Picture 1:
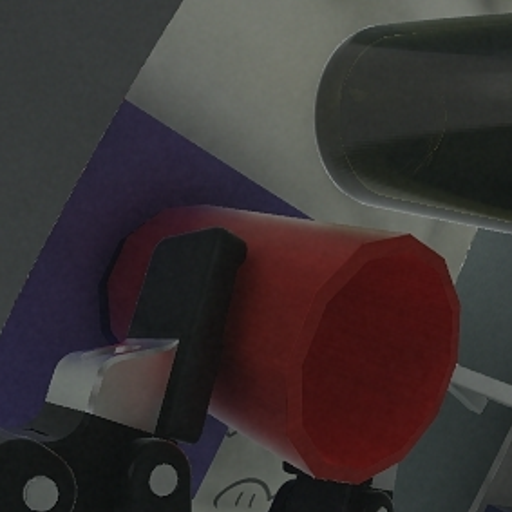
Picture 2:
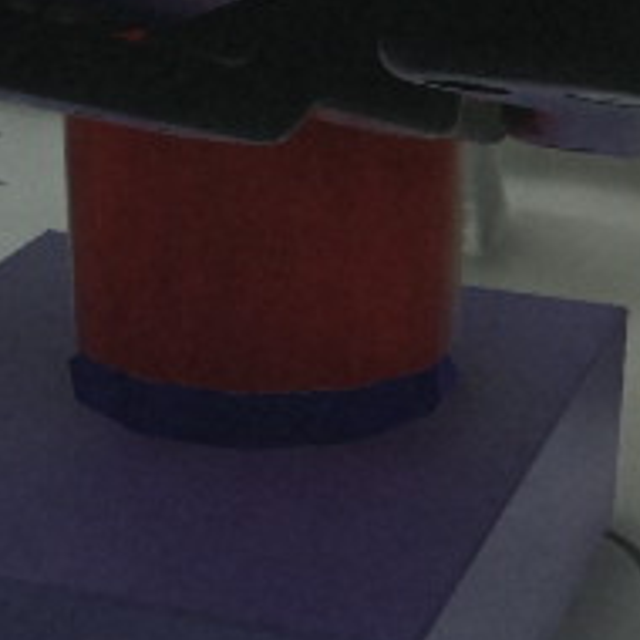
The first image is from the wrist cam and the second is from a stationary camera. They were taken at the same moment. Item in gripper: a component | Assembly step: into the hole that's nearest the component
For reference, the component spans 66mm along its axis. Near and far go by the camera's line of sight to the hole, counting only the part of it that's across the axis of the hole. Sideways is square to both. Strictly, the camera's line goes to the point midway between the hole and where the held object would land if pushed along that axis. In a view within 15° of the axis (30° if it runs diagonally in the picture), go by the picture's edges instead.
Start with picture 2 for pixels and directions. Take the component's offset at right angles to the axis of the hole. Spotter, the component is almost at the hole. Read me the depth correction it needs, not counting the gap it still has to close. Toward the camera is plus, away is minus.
+1.9 mm

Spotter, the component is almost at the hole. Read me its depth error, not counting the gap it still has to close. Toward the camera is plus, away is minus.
-1.9 mm

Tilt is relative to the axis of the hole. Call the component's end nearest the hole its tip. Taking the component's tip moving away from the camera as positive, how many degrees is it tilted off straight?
-5°

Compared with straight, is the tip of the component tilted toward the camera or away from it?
The tip is tilted 5° toward the camera.
